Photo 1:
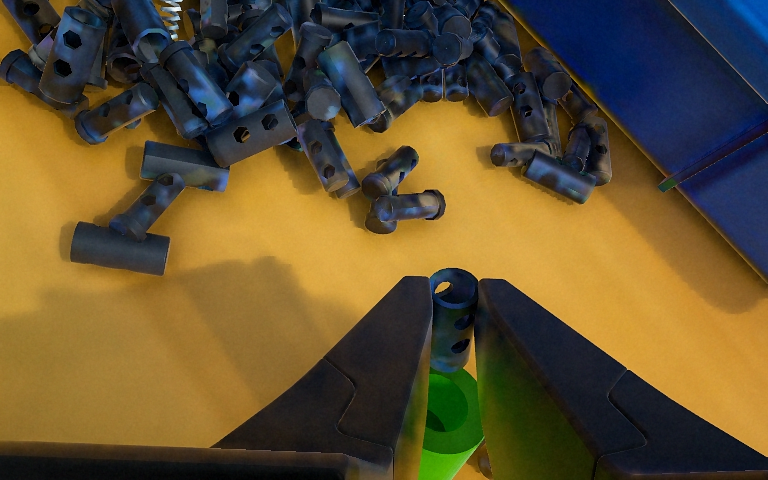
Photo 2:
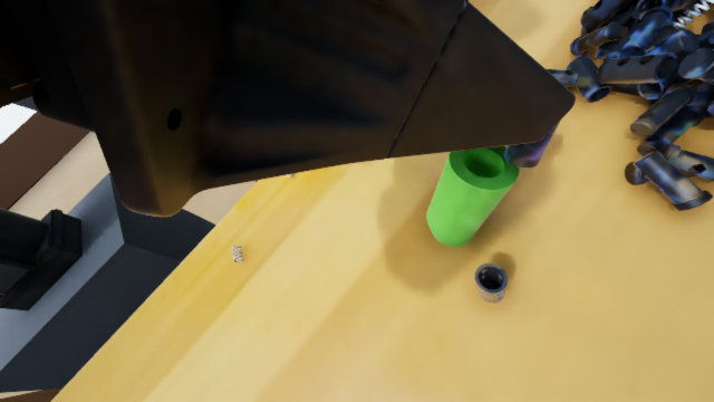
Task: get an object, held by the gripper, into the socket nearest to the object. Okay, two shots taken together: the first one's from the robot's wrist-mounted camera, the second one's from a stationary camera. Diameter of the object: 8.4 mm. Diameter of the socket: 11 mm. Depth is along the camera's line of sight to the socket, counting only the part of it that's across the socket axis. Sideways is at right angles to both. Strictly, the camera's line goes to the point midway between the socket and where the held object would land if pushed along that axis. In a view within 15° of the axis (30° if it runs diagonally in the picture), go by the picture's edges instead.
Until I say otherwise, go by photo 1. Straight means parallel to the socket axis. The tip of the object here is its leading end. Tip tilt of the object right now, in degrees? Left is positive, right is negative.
-13°
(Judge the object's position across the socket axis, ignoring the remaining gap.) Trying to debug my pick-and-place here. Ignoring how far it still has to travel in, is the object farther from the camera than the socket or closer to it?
Farther
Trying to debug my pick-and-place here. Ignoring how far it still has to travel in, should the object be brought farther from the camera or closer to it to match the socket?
Closer
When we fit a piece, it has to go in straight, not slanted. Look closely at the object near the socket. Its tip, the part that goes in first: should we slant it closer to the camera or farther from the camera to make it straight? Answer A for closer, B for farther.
A
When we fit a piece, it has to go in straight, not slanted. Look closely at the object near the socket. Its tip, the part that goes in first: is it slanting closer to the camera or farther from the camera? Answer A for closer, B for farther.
B
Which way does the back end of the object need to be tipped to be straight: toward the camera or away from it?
The back end needs to be tipped away from the camera.
